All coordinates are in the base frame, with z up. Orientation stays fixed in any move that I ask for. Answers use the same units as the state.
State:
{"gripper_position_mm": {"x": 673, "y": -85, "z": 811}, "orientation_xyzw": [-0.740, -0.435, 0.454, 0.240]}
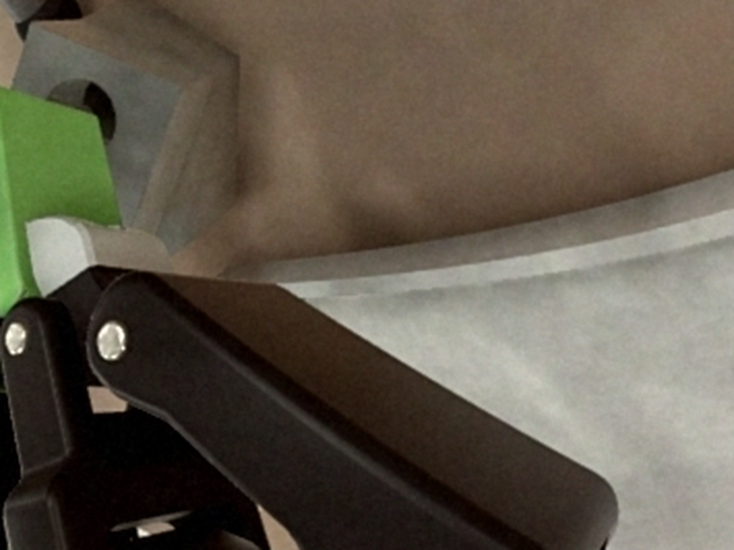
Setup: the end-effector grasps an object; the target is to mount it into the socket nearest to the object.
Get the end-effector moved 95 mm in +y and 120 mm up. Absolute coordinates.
{"x": 673, "y": 10, "z": 931}
